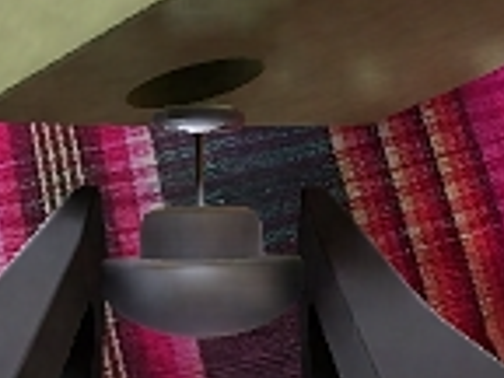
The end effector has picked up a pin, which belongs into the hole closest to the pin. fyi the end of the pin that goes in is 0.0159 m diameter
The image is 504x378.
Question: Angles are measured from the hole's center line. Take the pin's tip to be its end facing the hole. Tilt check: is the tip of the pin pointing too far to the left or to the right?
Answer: right
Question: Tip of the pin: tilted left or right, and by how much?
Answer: Right by 13°
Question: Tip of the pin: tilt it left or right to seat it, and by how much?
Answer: Left by 13°
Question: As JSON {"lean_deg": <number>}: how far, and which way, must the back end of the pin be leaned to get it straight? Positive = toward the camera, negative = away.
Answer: {"lean_deg": 5}
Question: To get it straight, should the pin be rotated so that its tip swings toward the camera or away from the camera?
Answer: Away from the camera
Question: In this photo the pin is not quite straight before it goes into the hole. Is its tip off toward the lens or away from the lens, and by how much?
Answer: Toward the lens, 5°
